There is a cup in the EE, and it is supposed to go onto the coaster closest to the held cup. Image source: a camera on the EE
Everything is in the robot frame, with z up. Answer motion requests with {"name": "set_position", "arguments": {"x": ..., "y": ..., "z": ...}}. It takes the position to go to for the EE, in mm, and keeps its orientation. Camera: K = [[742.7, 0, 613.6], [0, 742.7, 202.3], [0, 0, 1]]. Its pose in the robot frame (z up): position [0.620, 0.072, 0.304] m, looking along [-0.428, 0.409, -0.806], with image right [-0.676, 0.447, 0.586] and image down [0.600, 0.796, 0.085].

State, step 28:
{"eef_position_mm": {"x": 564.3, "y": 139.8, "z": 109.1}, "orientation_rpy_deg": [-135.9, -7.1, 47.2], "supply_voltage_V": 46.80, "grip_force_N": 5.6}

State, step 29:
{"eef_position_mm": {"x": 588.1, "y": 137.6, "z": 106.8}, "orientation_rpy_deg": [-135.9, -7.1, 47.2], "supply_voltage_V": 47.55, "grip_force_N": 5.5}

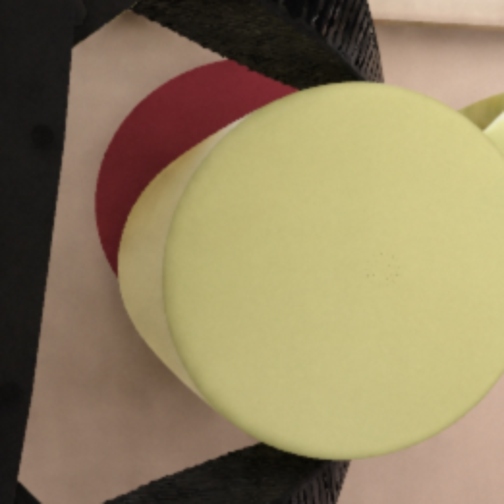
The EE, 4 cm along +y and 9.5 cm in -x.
{"name": "set_position", "arguments": {"x": 493.1, "y": 177.6, "z": 106.8}}
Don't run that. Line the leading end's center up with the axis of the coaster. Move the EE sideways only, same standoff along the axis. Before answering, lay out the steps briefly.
Now at {"x": 588.1, "y": 137.6, "z": 106.8}
Move by {"x": -11.5, "y": -12.4, "z": 0.0}
x: 588.1 - 11.5 = 576.6
y: 137.6 - 12.4 = 125.2
z: 106.8 + 0.0 = 106.8
So: {"name": "set_position", "arguments": {"x": 576.6, "y": 125.2, "z": 106.8}}
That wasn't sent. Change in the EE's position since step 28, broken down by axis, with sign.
{"x": 23.8, "y": -2.2, "z": -2.3}
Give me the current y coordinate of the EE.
137.6
